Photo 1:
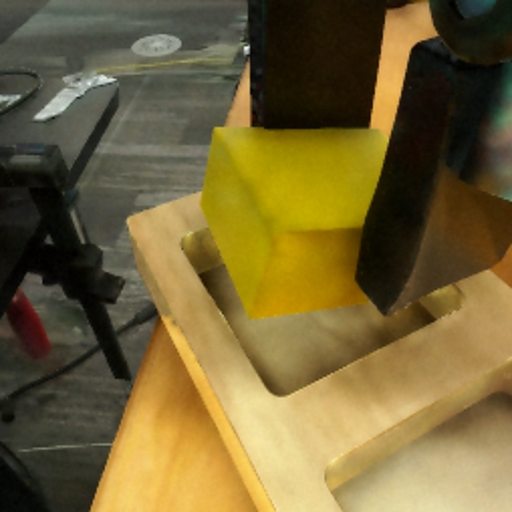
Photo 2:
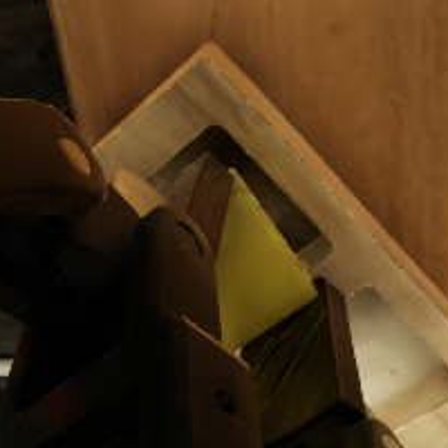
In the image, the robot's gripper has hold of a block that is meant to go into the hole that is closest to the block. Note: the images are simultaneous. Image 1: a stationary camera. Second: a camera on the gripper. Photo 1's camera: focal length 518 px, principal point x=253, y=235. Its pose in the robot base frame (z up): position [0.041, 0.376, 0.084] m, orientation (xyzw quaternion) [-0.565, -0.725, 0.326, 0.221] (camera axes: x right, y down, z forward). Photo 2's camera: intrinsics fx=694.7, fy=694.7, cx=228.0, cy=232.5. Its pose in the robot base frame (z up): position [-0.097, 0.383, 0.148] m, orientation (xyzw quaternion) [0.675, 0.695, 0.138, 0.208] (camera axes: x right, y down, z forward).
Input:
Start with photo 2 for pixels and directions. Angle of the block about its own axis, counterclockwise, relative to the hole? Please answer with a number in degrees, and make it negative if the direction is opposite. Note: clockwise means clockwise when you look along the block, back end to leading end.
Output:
-8

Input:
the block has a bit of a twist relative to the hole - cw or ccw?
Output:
cw

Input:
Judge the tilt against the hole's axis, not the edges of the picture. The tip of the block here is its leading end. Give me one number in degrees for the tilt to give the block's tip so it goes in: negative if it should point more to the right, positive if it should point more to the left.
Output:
-9°

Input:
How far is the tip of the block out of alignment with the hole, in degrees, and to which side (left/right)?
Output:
9 degrees, left

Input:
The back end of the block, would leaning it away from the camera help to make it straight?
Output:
Yes

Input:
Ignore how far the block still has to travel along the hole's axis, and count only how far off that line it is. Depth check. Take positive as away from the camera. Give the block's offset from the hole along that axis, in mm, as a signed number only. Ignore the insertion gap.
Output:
+1.9

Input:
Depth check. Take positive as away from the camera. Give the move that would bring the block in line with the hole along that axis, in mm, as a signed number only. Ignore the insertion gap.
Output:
-1.9
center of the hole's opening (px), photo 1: x=313, y=269
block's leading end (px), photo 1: x=309, y=248
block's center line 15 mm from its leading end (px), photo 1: x=334, y=174
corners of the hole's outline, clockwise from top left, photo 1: x=176, y=241, x=340, y=179, x=473, y=301, x=274, y=403
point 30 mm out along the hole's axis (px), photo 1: x=320, y=126
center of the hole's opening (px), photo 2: x=213, y=238
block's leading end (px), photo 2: x=207, y=260
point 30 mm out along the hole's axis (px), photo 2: x=194, y=315
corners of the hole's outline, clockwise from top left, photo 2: x=92, y=226, x=216, y=119, x=338, y=249, x=211, y=338
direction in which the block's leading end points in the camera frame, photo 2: [-0.10, -0.32, 0.94]
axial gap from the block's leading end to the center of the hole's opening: 6.9 mm
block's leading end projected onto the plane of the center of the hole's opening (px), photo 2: x=211, y=245
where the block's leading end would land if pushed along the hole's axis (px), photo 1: x=308, y=275

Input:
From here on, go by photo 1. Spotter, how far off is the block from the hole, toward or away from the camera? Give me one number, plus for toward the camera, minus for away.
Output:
+1.7 mm

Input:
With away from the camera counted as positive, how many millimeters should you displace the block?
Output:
1.7 mm

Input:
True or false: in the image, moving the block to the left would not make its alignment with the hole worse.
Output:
False

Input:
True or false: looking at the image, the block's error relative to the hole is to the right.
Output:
False
